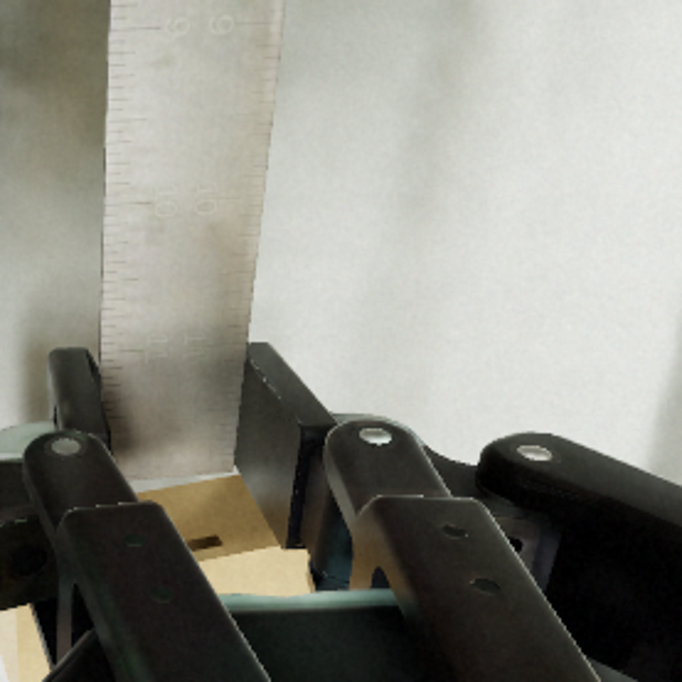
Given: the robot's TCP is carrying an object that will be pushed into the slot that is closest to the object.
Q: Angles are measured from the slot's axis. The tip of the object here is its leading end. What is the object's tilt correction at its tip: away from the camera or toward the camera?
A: The tip needs 7.8° away from the camera.

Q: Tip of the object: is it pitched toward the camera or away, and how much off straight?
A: Toward, 7.8°

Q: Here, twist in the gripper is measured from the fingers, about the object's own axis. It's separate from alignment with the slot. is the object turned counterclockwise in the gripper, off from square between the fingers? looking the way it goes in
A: yes

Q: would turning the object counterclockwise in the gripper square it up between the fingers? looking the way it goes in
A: no

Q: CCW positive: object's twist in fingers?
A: +5.0°

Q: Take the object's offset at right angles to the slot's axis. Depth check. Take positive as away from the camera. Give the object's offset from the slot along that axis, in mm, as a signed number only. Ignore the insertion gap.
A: -11

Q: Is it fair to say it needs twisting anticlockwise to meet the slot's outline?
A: Yes

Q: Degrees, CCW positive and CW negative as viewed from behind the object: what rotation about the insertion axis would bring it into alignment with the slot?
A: 6.4°
